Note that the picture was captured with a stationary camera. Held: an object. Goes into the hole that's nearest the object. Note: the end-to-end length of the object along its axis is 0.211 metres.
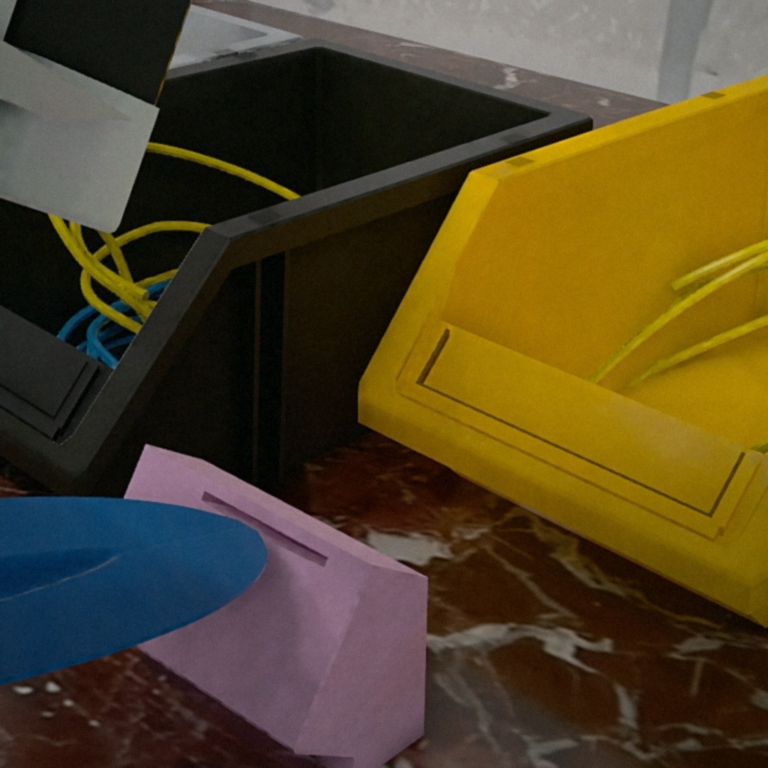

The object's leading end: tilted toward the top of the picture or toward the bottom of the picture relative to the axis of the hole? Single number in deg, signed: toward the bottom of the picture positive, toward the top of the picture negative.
-18
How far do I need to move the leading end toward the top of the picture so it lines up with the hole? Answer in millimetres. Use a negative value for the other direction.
0
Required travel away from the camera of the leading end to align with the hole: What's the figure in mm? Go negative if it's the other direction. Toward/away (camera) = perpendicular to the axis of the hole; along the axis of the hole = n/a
1
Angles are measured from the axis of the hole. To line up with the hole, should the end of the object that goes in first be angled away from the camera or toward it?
away
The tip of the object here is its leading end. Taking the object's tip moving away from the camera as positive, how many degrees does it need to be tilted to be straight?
5°
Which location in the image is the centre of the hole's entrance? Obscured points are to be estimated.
(261, 529)
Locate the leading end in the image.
(247, 527)
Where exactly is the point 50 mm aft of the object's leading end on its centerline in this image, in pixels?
(27, 572)
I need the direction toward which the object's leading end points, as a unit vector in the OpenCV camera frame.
[0.68, -0.08, 0.73]
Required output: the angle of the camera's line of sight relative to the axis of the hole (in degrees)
41°
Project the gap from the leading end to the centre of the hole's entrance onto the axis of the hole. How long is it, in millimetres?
5 mm
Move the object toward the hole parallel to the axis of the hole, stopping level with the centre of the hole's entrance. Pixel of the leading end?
(262, 531)
